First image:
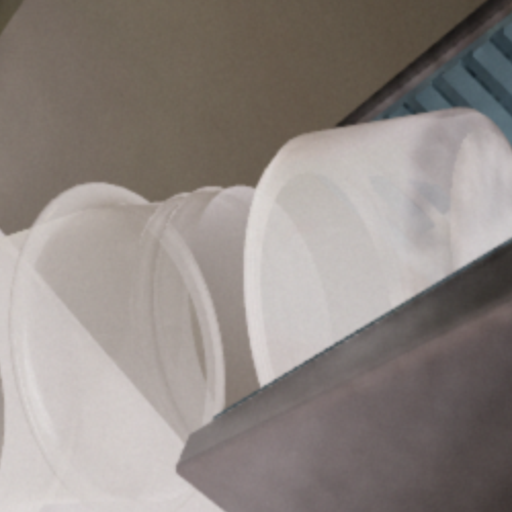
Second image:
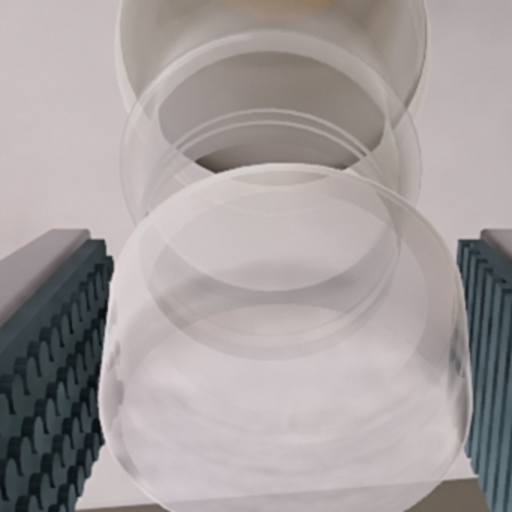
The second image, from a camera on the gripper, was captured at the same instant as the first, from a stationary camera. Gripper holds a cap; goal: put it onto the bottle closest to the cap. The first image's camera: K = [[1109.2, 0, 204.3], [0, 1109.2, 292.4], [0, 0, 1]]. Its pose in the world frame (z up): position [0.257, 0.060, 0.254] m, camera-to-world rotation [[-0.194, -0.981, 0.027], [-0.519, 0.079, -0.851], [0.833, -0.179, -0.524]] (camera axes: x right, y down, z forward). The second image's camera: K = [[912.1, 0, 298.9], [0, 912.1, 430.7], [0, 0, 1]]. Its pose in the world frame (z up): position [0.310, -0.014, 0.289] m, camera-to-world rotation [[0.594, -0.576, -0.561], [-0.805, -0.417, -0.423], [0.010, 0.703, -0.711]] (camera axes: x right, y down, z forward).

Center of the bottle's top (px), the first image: (245, 328)
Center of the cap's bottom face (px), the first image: (336, 321)
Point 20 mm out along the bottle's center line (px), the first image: (407, 297)
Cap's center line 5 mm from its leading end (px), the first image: (376, 314)
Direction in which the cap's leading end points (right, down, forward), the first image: [-0.84, 0.15, 0.52]
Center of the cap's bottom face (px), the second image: (287, 314)
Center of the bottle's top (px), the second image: (269, 248)
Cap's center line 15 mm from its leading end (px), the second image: (286, 400)
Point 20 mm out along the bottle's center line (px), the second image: (267, 349)
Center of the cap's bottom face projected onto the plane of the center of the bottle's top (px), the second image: (287, 268)
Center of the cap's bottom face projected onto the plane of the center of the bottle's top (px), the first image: (262, 334)

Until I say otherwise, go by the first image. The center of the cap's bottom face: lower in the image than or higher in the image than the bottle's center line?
Lower

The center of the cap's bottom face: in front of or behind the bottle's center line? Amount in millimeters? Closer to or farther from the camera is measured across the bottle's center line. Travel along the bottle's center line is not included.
4 mm behind

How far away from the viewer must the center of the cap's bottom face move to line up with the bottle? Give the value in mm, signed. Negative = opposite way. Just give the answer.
-4

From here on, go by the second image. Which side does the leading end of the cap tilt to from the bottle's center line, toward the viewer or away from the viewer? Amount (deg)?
1° toward
